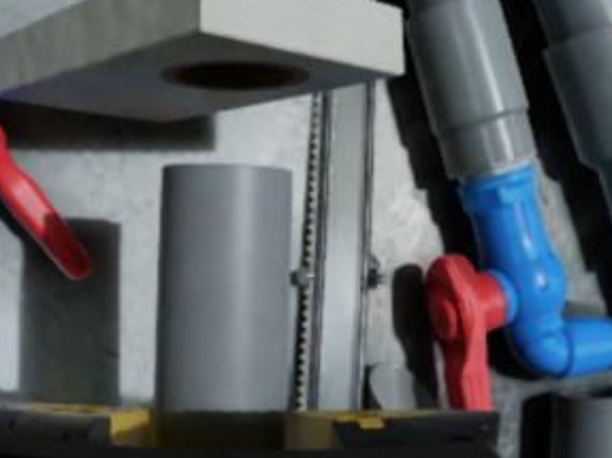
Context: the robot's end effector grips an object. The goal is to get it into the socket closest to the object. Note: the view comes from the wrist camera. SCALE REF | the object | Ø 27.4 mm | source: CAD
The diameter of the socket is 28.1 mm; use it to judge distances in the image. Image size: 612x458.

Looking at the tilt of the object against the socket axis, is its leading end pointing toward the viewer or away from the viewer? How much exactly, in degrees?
Toward, 1°
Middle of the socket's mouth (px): [234, 77]
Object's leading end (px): [227, 169]
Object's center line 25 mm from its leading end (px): [223, 288]
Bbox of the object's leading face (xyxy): [162, 163, 293, 174]
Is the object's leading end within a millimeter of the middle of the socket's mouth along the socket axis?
No
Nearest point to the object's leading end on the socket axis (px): [234, 175]
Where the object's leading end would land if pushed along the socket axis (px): [228, 64]
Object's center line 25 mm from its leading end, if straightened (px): [226, 288]
